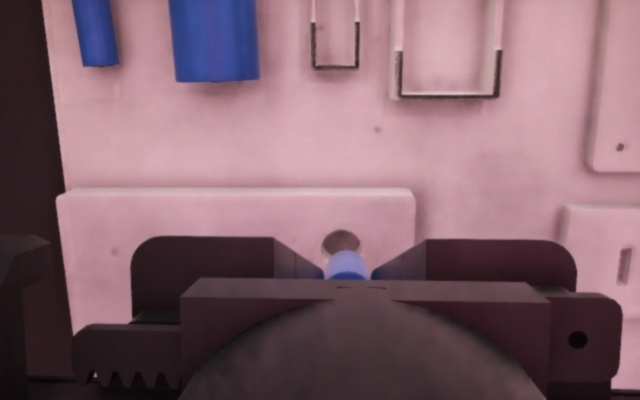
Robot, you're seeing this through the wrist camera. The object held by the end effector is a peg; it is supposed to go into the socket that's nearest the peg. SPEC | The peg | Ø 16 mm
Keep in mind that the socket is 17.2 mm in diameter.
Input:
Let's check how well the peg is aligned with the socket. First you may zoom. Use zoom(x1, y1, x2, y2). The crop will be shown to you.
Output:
zoom(280, 220, 400, 340)
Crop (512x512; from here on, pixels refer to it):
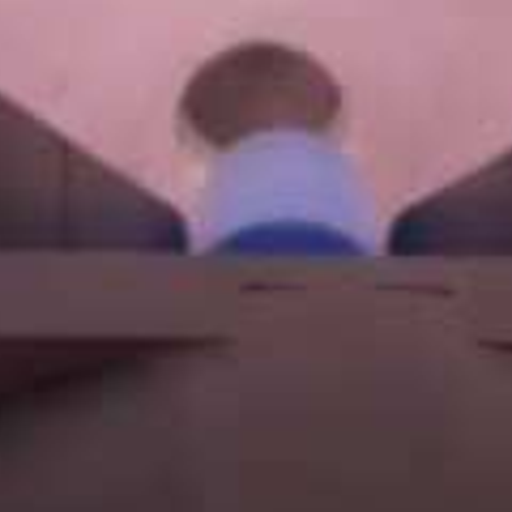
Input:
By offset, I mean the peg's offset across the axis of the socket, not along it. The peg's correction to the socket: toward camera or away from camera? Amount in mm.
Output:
Toward camera, 1.6 mm.
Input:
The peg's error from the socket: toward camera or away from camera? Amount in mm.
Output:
Away from camera, 1.6 mm.
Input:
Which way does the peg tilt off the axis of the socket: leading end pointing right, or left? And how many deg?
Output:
right, 0.3°
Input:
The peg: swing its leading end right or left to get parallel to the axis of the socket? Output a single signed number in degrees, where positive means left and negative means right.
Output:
0.3
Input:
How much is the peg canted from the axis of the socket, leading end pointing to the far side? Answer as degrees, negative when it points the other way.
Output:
12.4
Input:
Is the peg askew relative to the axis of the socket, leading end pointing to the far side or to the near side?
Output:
far side
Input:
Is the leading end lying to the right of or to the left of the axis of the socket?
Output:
right
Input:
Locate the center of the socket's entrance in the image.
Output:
(262, 126)
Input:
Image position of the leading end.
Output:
(284, 216)
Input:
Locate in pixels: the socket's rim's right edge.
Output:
(350, 123)
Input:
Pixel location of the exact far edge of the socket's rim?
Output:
(266, 208)
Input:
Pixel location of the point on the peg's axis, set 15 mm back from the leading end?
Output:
(285, 245)
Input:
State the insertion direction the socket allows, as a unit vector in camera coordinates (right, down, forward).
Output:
[0.03, -0.25, 0.97]
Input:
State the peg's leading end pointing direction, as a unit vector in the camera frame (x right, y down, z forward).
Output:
[0.04, -0.03, 1.00]
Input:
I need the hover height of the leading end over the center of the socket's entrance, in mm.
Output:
19.9 mm
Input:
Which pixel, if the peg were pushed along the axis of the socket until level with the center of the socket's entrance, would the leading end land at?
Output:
(280, 140)
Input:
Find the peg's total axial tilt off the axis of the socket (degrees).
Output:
12.4°
